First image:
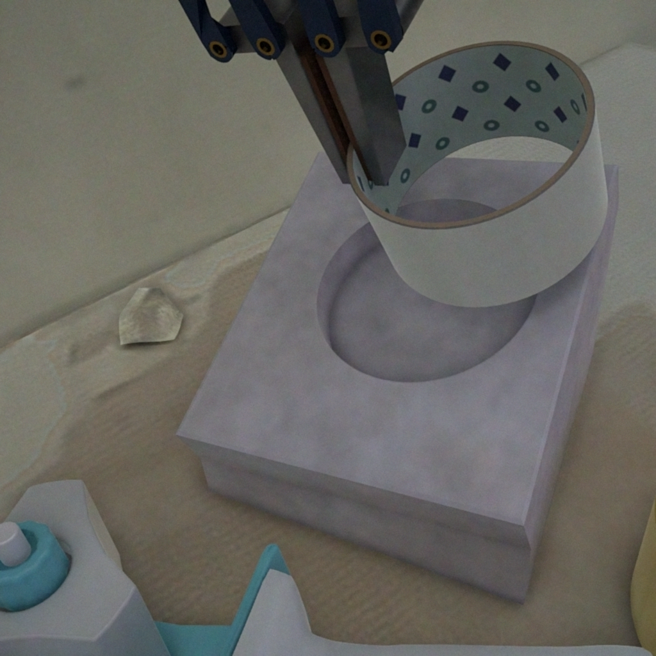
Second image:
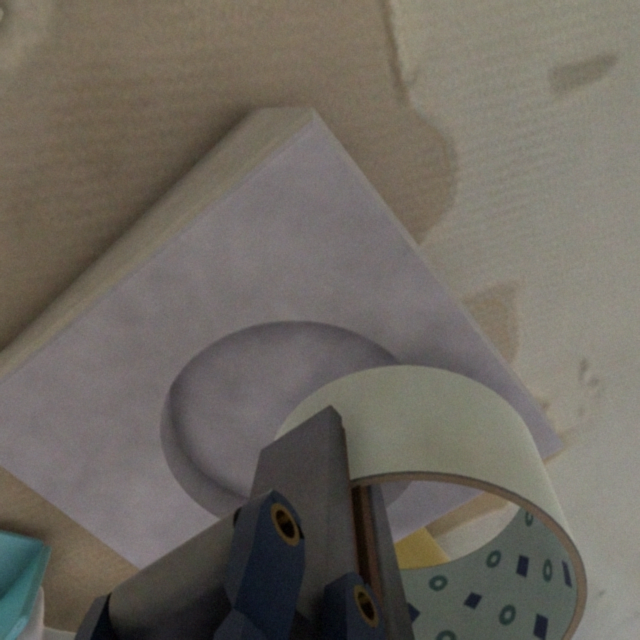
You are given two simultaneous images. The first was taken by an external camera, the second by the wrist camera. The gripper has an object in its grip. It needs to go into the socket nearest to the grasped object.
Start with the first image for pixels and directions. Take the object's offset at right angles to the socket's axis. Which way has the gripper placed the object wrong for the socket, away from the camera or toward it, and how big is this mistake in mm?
Away from the camera, 9.9 mm.
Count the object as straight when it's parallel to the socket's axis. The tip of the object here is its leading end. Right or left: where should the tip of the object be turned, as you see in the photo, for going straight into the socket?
left
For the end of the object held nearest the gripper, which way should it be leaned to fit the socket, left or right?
right
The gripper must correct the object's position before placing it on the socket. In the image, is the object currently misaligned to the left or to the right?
To the right
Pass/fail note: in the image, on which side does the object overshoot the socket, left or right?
Right
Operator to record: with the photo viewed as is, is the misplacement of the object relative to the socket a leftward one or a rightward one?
Rightward
